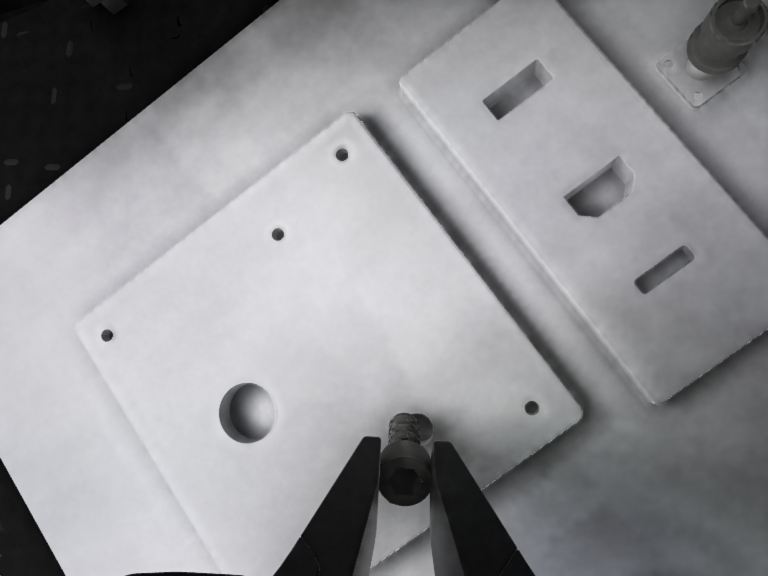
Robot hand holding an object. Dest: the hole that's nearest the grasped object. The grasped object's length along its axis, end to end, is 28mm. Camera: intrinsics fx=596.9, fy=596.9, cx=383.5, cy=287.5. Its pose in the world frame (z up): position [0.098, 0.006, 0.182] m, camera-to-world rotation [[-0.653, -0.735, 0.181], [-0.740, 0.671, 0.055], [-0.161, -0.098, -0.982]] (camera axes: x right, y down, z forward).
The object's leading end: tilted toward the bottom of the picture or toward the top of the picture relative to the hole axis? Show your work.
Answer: Leading end at x=403, y=425
20 mm back along its center line: x=404, y=463
If it were straight, that would be at x=392, y=436
The difference has a component of 27.5 px toward the bottom of the picture
At about 4.27 px/mm, that's 27.5 / 4.27 = 6.4 mm
Its tail end leans asin(6.4 / 20) = 19° that way, so its leading end points toward the top of the picture
Answer: Up

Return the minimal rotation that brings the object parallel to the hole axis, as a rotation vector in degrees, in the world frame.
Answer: [7, 19, 0]

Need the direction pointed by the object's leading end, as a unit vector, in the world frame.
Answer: [0.33, -0.11, -0.94]

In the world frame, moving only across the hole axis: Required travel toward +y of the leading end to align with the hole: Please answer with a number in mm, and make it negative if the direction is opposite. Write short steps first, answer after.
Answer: Move to the right ≈ 3.2 mm, along [-0.66, -0.75, 0.00]
Move toward the bottom of the picture ≈ 1.6 mm, along [-0.75, 0.66, 0.00]
y: 3.2 × -0.75 + 1.6 × 0.66 = -1.3 mm
Answer: -1.3

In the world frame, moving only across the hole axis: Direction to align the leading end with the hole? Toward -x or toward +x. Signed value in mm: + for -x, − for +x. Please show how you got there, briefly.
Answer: Move to the right ≈ 3.2 mm, along [-0.66, -0.75, 0.00]
Move toward the bottom of the picture ≈ 1.6 mm, along [-0.75, 0.66, 0.00]
x: 3.2 × -0.66 + 1.6 × -0.75 = -3.3 mm
Answer: 3.3

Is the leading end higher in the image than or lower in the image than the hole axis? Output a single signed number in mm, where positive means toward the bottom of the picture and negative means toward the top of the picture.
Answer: -1.6

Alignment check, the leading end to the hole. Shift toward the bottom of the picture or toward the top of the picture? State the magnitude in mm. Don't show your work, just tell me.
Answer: 1.6 mm down

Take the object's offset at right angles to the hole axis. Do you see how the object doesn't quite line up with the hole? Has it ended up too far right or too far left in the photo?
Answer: It's ended up too far left.

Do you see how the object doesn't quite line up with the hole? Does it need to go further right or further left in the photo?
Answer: It needs to go further right.

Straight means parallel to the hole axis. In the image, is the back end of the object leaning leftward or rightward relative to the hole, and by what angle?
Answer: Rightward, 8°
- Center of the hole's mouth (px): x=417, y=429
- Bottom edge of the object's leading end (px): x=403, y=439
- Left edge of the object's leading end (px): x=388, y=426
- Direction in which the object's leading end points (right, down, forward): [0.02, -0.23, 0.97]
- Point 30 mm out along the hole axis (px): x=403, y=447
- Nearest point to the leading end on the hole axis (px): x=415, y=431
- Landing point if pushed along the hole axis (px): x=405, y=423
